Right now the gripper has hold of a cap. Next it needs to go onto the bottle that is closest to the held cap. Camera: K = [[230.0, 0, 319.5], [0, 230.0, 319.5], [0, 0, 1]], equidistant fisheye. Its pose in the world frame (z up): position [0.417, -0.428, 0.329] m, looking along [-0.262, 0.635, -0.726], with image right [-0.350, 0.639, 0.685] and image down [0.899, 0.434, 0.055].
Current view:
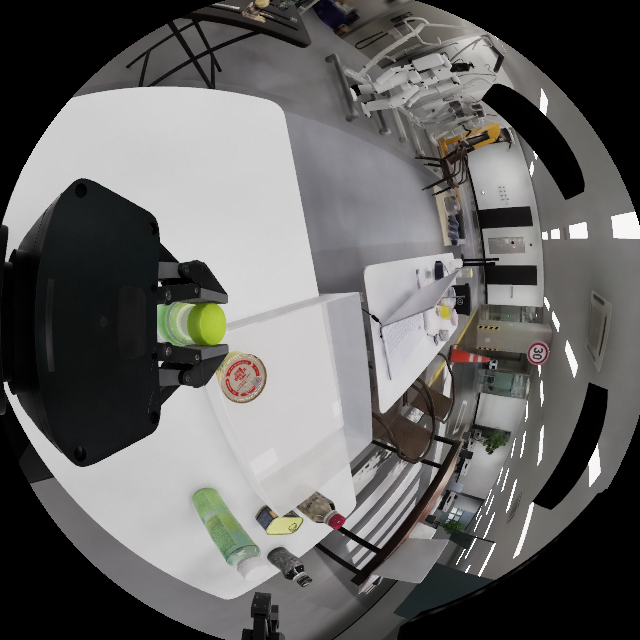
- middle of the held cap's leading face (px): (202, 324)
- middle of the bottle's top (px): (196, 322)
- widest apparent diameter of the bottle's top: 34 px
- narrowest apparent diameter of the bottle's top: 31 px
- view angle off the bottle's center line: 13°
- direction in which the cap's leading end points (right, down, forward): [-0.96, 0.02, 0.27]
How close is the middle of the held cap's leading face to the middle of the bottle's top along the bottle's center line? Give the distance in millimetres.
Unclear when looking along the axis: probably 2 to 21 mm. A side view would settle it.
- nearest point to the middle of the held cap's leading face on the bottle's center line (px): (199, 323)
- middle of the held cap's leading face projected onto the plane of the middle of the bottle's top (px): (198, 323)
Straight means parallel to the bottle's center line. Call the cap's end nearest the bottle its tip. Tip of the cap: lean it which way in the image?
Right
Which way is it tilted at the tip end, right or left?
left
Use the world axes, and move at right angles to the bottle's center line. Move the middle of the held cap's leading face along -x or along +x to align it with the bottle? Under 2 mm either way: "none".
none
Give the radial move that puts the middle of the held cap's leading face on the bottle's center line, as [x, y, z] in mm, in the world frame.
[0.3, -1.9, 0.0]
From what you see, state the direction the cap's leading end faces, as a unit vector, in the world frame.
[0.28, -0.43, -0.86]
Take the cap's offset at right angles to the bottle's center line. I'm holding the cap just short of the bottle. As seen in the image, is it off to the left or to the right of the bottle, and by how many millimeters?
To the right, 1.8 mm
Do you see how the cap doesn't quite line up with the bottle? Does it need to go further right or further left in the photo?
It needs to go further left.
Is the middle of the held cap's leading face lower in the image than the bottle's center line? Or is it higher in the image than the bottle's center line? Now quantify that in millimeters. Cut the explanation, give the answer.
lower, 0.7 mm
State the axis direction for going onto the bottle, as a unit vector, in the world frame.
[0.00, 0.00, -1.00]
